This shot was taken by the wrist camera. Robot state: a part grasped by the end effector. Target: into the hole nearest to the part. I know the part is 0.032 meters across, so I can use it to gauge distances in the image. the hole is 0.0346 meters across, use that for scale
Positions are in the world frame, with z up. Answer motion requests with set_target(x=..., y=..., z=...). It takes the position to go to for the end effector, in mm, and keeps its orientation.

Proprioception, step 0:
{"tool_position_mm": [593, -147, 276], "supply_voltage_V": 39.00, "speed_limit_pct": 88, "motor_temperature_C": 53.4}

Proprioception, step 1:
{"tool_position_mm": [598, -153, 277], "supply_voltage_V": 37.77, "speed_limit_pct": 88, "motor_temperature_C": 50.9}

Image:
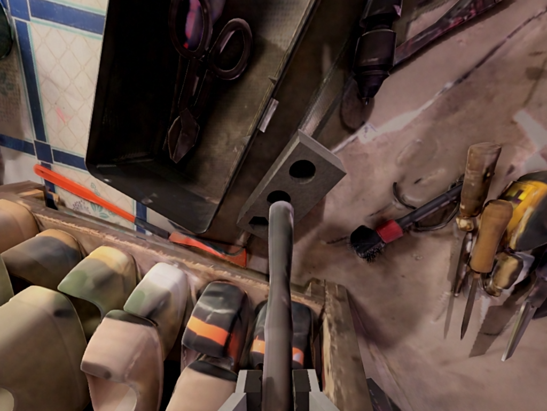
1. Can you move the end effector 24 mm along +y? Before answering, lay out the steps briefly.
Now at [598, -153, 277]
Move by [0, 24, 0]
x: 598 + 0 = 598
y: -153 + 24 = -129
z: 277 + 0 = 277
=> set_target(x=598, y=-129, z=277)

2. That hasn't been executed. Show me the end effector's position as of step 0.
[593, -147, 276]

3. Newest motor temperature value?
50.9 C
